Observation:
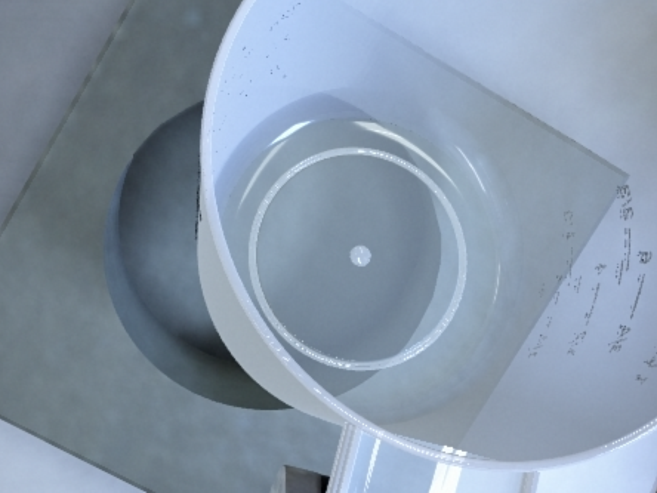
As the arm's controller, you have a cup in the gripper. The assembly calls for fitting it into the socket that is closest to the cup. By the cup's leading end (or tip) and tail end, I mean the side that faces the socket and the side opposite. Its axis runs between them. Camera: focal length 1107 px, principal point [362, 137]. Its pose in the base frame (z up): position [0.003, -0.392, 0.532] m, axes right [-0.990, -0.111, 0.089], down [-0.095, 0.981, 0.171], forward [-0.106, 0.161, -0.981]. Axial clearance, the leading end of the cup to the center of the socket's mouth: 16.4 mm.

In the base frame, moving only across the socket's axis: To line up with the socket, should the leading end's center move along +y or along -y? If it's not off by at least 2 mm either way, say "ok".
+y
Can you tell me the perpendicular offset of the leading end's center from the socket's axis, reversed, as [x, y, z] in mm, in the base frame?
[17.0, 4.9, 0.0]
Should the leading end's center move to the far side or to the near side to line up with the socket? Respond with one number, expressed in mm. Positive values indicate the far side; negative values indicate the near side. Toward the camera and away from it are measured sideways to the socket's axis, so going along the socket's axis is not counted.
0
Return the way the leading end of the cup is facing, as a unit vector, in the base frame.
[0.11, 0.43, -0.90]
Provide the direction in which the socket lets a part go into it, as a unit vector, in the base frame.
[0.00, 0.00, -1.00]
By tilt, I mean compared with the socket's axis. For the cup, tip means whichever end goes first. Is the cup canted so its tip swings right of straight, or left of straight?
Left
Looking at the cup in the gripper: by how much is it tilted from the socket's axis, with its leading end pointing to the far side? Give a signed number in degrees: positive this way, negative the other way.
23
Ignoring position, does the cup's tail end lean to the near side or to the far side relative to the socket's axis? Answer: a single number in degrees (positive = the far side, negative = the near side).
-23
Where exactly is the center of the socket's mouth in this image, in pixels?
[274, 250]
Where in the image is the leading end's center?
[359, 256]
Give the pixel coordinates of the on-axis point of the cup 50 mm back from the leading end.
[429, 208]
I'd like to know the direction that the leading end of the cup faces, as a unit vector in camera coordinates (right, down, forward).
[-0.23, 0.26, 0.94]
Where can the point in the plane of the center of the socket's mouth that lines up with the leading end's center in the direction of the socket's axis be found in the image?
[352, 236]
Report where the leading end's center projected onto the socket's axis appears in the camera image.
[275, 272]
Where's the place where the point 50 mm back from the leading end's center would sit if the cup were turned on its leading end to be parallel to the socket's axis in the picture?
[385, 341]
